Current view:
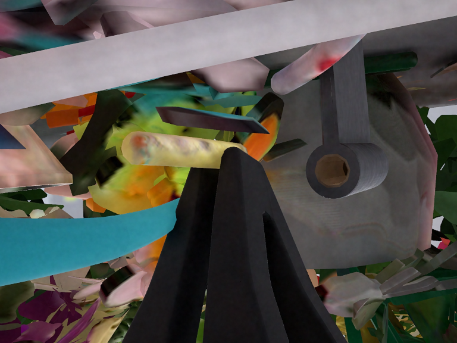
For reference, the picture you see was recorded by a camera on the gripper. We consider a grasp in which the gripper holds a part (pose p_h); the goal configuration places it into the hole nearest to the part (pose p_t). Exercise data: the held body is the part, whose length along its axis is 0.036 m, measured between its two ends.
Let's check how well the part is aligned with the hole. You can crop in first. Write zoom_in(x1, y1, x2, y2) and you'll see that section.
zoom_in(110, 40, 360, 290)
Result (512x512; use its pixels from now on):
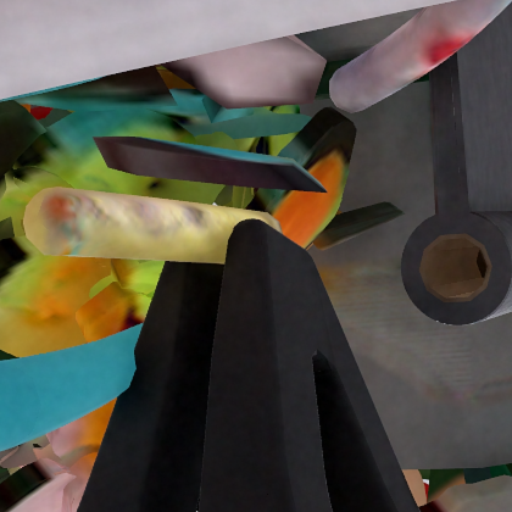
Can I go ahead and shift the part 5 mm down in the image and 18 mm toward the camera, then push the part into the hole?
No. Swing the part's rear end 5 deg down in the image and 7 deg toward the camera, pivoting on its leading end. Then make that move, and guide it straight in.
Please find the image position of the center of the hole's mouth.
[455, 268]
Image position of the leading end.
[270, 240]
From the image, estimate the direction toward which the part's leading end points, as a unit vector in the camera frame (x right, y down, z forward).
[0.60, 0.03, 0.80]
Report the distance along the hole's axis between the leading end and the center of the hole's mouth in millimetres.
13 mm
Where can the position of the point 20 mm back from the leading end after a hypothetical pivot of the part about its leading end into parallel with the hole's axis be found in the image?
[177, 245]
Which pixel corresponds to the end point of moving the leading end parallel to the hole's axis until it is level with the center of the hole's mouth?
[316, 237]
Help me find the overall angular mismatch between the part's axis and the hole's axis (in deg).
9 deg
